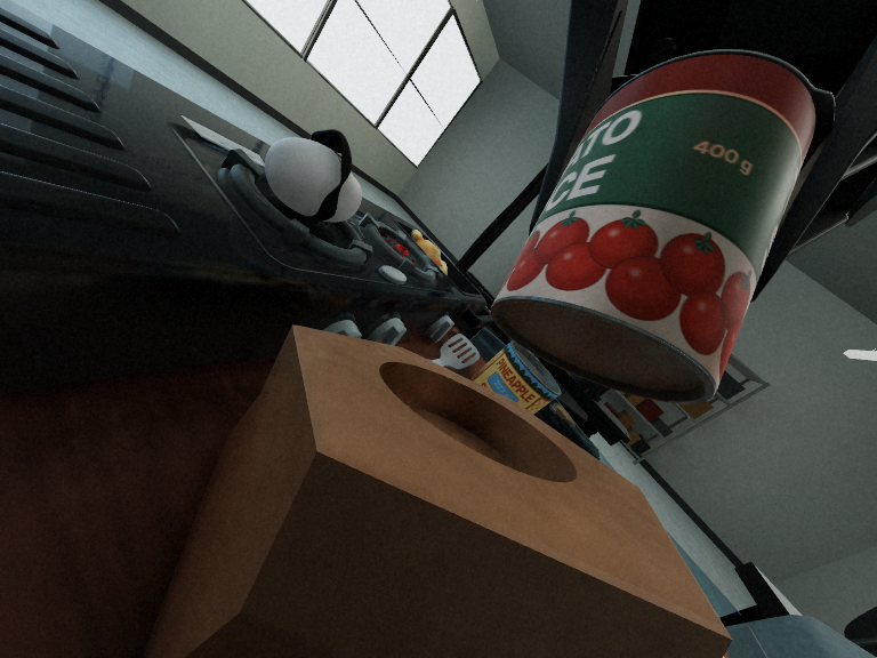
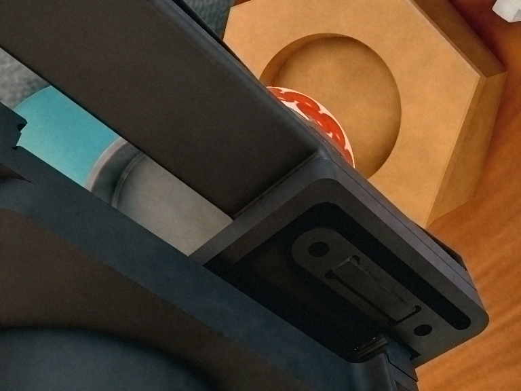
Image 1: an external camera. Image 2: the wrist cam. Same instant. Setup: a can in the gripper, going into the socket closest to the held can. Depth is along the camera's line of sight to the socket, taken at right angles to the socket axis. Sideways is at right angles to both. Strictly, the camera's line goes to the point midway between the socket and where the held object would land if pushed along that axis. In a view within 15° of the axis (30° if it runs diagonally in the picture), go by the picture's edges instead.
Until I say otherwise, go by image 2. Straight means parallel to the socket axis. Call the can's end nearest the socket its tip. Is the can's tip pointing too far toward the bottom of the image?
No
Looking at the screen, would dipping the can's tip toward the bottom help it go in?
Yes
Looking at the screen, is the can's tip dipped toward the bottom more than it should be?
No
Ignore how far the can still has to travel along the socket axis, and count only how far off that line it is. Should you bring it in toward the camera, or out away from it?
In toward the camera
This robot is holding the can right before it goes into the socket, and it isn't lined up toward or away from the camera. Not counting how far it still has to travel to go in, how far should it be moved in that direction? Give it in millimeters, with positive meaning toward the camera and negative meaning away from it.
+12.4 mm
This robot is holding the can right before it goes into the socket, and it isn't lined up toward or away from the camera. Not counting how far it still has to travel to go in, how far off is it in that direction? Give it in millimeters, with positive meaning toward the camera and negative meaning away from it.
-12.4 mm
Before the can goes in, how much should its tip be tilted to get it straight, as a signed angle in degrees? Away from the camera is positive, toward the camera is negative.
-8°
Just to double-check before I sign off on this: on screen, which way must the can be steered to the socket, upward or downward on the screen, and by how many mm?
Upward, 18.7 mm
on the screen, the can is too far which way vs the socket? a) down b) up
a
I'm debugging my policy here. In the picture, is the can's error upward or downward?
Downward
